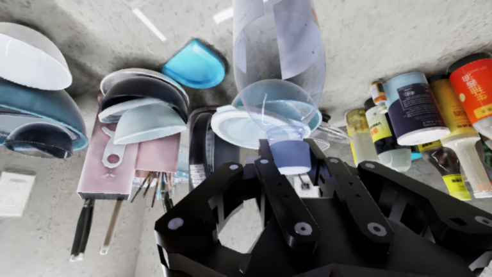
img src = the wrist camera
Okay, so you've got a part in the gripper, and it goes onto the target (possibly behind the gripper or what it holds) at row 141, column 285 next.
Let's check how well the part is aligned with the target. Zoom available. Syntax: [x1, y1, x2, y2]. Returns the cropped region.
[240, 110, 340, 210]
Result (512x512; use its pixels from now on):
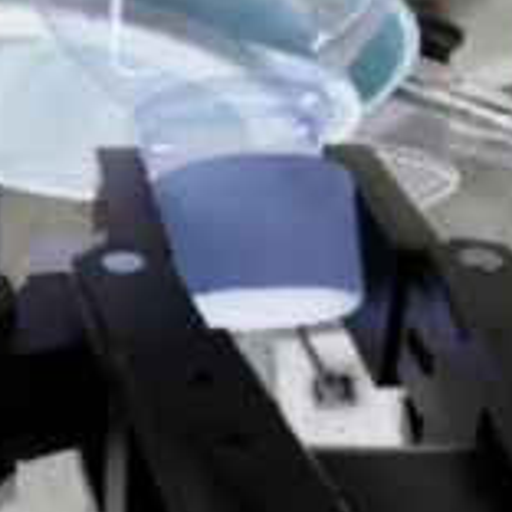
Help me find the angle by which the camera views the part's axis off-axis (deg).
72.1°
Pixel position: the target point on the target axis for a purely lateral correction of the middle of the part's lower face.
(233, 183)
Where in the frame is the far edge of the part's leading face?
(249, 216)
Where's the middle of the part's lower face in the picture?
(246, 187)
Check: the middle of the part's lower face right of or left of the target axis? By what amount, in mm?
Right, 2 mm
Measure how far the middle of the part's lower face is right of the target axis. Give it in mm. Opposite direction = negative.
2
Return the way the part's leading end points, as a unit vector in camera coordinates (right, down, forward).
[-0.01, -0.93, 0.35]
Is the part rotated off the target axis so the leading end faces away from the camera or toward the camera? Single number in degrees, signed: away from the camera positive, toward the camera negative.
-1.4
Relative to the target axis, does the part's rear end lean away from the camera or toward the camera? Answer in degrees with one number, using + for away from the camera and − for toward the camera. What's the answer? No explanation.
1.4
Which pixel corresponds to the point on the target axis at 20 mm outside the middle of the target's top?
(245, 293)
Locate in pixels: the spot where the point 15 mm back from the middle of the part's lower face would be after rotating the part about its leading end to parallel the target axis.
(257, 286)
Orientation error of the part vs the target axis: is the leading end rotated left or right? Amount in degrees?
Right, 1.0°
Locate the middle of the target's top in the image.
(231, 161)
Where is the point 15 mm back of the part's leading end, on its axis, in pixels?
(255, 286)
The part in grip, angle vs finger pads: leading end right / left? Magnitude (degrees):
Left, 0.2°
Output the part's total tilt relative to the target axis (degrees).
1.8°
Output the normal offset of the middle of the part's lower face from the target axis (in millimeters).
3 mm
